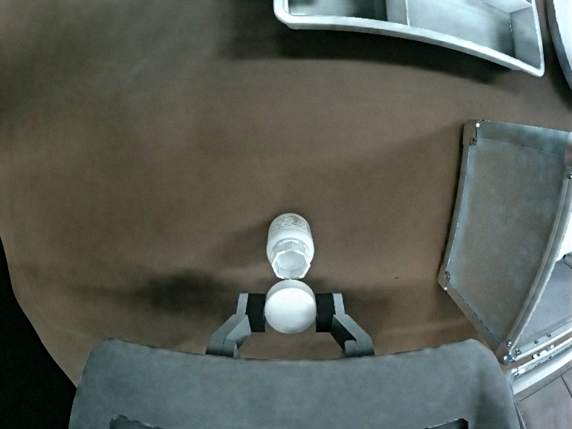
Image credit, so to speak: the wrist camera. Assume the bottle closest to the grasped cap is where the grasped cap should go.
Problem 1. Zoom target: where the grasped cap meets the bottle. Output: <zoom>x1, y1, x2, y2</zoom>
<zoom>260, 220, 370, 330</zoom>
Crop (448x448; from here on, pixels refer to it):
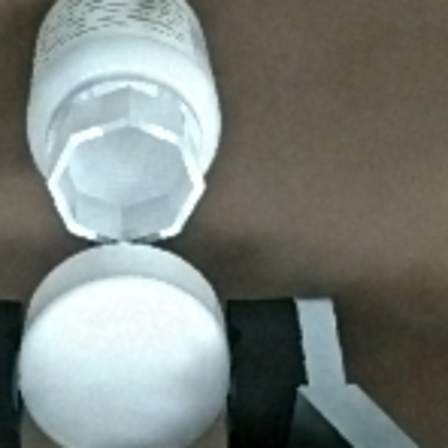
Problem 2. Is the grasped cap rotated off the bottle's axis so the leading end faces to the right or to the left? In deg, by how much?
0.3° right
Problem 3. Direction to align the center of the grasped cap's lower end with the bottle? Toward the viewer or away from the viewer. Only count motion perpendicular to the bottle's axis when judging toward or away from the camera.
Toward
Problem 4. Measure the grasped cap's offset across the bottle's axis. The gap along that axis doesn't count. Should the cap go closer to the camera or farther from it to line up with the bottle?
Closer
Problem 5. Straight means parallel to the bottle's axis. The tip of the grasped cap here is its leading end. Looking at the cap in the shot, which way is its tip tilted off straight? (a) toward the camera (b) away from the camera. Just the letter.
b
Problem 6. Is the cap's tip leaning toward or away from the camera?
It's leaning away from the camera.
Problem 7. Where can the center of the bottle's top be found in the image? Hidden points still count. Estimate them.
(126, 185)
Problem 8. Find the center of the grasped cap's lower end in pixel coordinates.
(124, 334)
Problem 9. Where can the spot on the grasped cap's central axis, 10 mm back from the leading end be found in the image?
(124, 364)
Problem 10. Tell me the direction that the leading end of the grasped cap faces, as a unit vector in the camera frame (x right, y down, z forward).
[0.01, -0.11, 0.99]
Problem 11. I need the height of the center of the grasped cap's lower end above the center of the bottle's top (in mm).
17
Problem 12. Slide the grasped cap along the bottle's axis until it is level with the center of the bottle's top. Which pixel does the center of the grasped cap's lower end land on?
(122, 268)
